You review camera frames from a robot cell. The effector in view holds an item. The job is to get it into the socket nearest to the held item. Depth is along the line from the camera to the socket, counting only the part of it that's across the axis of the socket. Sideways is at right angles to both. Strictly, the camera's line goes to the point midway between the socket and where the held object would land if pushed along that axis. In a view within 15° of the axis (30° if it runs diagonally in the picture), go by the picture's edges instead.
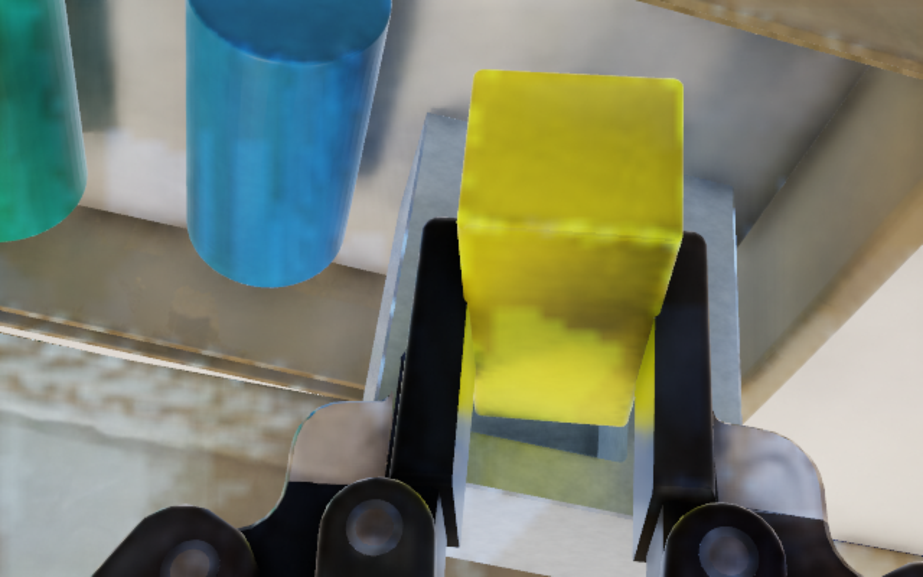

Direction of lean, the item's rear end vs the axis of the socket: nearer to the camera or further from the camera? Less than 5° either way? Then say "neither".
nearer
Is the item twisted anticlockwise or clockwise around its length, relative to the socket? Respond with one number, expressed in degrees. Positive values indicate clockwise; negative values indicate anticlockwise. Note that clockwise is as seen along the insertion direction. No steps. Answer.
-1.9
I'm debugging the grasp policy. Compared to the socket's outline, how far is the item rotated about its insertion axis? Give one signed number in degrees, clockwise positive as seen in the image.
-1.9°
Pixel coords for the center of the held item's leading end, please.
(554, 360)
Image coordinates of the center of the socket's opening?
(546, 374)
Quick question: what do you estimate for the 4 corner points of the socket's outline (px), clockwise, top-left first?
(470, 290), (631, 326), (626, 464), (451, 427)
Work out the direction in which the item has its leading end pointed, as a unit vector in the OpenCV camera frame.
[0.04, 0.44, 0.90]
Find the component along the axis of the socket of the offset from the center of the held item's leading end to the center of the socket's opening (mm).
4.4
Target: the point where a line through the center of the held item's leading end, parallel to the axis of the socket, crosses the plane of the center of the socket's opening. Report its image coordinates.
(546, 373)
